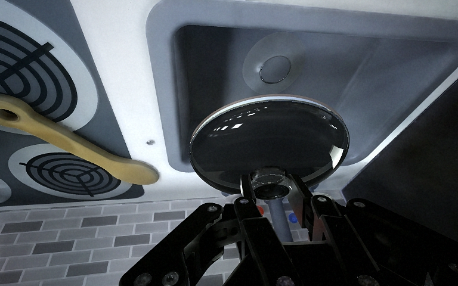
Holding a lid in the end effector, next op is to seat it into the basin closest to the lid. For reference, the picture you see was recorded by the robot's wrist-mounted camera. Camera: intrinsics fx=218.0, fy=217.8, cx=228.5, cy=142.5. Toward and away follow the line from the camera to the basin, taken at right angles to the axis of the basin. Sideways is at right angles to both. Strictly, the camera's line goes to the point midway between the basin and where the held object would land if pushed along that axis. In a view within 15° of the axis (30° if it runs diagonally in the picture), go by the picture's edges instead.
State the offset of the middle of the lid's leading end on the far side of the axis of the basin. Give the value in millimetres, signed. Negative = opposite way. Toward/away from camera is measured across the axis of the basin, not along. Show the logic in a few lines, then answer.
Leading end at (265, 152), basin at (297, 116)
Gap along the axis ≈ 41.2 mm
Pushed straight in, it lands at (255, 118)
Its miss has a component of 13.4 px to the near side
Scale that way ≈ 0.7 px/mm
Offset = 13.4 / 0.7 = 19.1 mm
=> -19.1
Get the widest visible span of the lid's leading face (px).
158 px
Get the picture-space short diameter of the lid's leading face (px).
91 px
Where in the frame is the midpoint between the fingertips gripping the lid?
(268, 185)
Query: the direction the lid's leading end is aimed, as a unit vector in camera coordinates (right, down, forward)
[-0.01, -0.79, 0.61]
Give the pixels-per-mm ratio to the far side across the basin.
0.7
